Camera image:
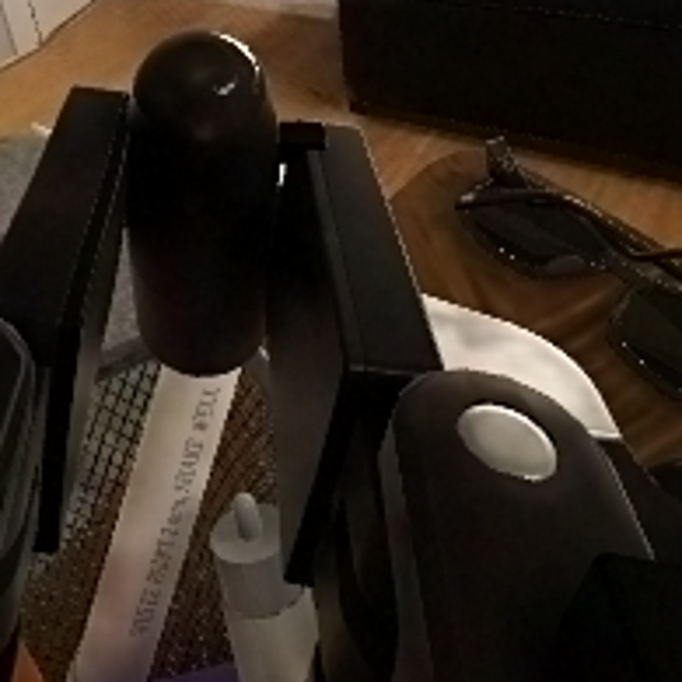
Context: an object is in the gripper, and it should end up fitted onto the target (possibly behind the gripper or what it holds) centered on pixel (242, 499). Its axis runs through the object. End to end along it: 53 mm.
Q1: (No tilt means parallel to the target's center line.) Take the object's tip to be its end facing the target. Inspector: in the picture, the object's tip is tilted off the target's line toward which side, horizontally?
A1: Left
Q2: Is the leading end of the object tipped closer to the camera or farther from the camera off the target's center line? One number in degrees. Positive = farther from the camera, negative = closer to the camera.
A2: +24
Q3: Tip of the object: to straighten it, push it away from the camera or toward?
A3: Toward
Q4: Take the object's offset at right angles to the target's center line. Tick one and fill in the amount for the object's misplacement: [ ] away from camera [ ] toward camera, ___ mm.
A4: Toward camera, 2.6 mm
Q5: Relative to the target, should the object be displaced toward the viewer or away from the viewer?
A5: Away from the viewer
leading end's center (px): (203, 311)
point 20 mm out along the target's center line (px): (219, 421)
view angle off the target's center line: 35°
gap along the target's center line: 45.5 mm
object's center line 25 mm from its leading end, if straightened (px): (161, 165)
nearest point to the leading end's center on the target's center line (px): (184, 303)
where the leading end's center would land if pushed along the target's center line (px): (258, 509)
